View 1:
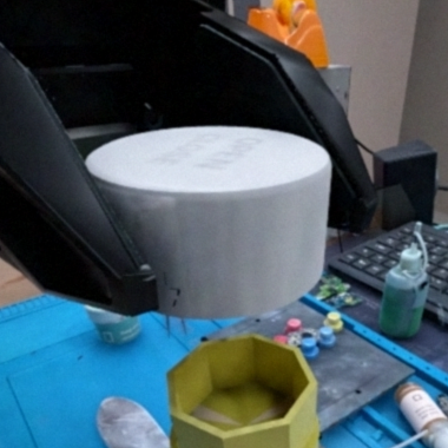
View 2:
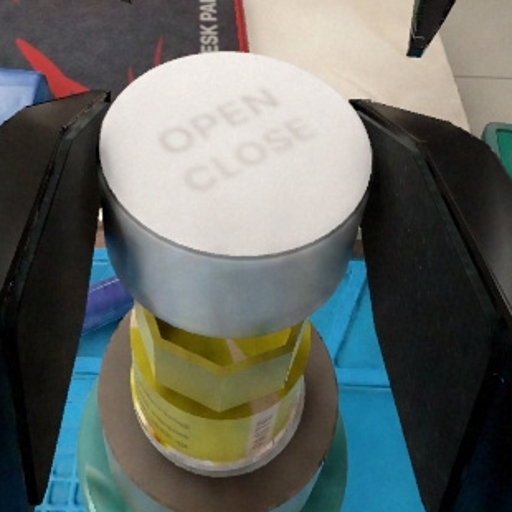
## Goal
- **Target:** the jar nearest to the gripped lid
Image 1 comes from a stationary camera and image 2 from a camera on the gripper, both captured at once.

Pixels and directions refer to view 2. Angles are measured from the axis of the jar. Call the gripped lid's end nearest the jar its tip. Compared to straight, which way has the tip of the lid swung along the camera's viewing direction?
Toward the camera

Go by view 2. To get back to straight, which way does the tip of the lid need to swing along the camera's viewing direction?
Away from the camera

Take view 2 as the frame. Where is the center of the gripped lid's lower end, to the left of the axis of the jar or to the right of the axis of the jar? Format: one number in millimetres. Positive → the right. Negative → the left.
0

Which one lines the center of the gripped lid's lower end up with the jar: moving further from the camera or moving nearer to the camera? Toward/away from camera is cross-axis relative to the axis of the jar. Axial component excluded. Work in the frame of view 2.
Further
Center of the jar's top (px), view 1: (240, 377)
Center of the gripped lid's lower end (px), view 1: (221, 261)
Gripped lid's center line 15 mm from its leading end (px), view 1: (212, 168)
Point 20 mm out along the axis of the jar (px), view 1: (232, 289)
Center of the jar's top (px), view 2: (224, 284)
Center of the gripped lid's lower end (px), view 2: (227, 221)
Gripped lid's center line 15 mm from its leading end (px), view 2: (234, 149)
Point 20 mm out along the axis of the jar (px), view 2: (230, 215)
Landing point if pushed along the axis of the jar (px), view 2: (220, 304)
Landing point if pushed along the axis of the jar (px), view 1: (233, 367)

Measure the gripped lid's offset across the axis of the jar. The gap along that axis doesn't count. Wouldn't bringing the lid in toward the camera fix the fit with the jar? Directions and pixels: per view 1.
Yes

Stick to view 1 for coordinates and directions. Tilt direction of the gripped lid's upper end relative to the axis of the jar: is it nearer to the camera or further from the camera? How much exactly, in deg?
Nearer, 2°
